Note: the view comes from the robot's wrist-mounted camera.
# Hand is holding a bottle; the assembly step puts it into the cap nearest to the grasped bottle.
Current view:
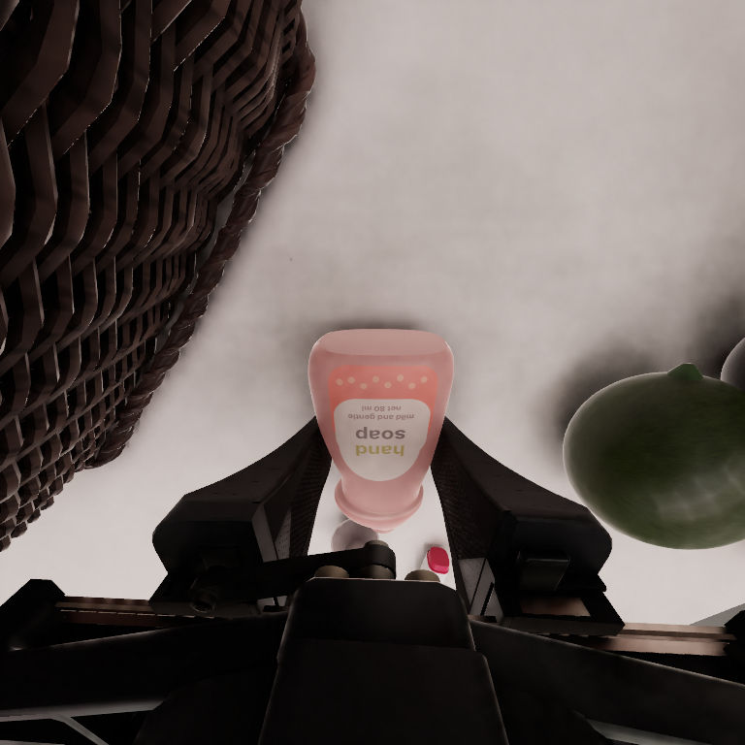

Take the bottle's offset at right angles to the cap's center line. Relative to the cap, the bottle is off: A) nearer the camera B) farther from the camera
B
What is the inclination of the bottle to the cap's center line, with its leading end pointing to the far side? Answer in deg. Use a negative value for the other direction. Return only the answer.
+10
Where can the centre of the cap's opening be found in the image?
[354, 538]
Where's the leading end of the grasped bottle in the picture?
[382, 516]
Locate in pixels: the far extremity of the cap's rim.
[353, 519]
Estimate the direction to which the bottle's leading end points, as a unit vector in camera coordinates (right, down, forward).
[-0.01, 0.87, 0.48]
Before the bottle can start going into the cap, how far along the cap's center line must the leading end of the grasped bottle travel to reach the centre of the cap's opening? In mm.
11.6 mm
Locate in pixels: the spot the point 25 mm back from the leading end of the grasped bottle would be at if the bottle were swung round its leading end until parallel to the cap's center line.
[379, 482]
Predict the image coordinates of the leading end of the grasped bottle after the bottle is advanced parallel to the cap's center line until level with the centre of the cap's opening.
[383, 530]
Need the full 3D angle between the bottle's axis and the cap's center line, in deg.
11
